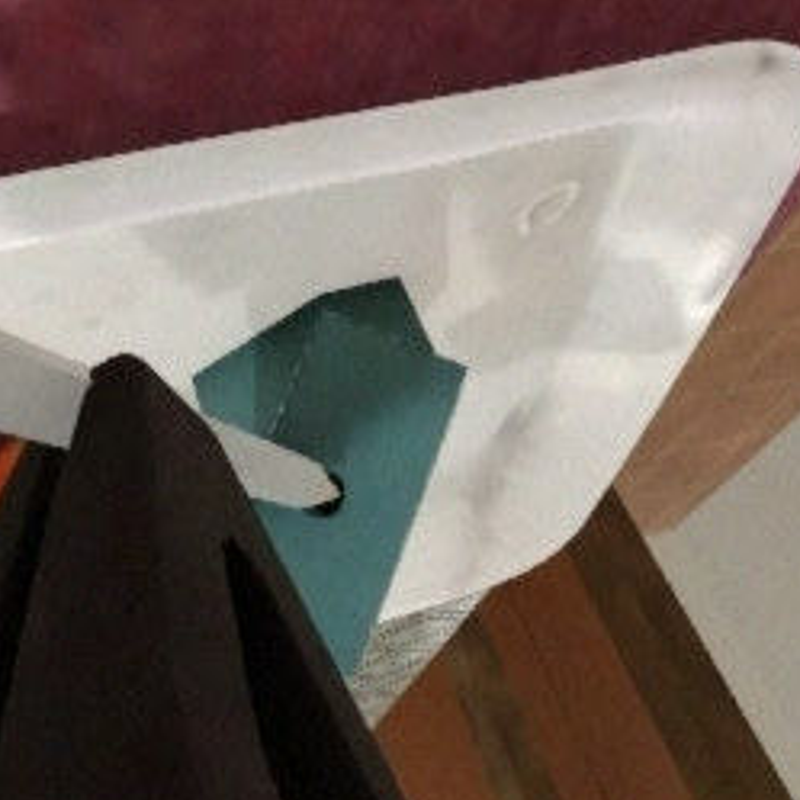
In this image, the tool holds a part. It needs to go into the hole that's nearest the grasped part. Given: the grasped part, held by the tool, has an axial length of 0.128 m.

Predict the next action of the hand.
Swing the part's rear end 11 degrees right and 4 degrees down in the image, pivoting on its leading end. Move the part 2.4 mm left. Then guide it straight in.
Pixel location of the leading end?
[334, 493]
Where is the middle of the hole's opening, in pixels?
[320, 492]
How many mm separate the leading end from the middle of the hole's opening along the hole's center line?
Can't tell exactly when looking along the axis: roughly 0 to 7 mm. A look from the side would help.
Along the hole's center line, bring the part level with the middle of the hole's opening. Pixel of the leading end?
[336, 494]
